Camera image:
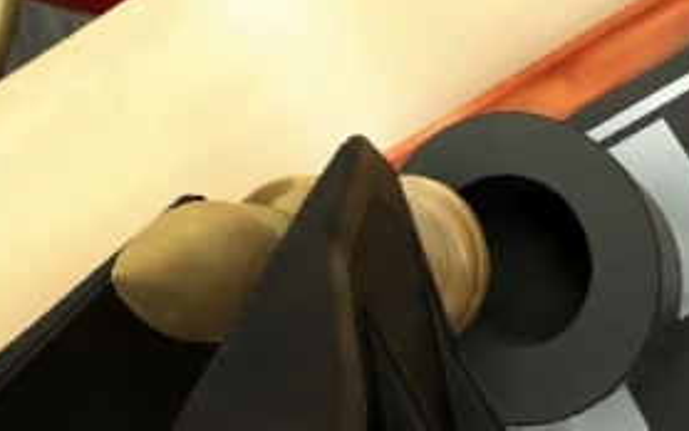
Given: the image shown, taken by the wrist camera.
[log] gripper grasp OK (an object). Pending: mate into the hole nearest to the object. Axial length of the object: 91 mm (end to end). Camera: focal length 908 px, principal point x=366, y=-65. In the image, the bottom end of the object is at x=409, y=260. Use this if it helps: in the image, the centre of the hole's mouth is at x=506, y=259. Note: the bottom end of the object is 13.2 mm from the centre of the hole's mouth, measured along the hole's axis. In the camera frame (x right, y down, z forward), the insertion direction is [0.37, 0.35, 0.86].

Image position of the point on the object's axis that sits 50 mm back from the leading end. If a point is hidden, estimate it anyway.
x=291, y=272

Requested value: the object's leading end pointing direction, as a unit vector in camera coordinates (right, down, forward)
[0.35, 0.29, 0.89]

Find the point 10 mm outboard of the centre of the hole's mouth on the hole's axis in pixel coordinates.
x=493, y=256

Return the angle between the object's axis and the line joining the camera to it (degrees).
18°

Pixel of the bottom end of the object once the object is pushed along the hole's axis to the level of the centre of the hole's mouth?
x=431, y=263

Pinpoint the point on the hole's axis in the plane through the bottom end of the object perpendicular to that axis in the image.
x=488, y=255

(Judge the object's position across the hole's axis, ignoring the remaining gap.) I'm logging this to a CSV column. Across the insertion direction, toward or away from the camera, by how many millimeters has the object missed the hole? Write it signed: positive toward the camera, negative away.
-14.6

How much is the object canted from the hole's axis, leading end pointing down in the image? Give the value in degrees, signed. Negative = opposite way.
-4

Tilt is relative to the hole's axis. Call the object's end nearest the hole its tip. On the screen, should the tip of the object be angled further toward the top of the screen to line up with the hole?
No

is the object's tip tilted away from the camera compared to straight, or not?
yes

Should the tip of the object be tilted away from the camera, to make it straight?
No

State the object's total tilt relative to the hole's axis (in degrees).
4°
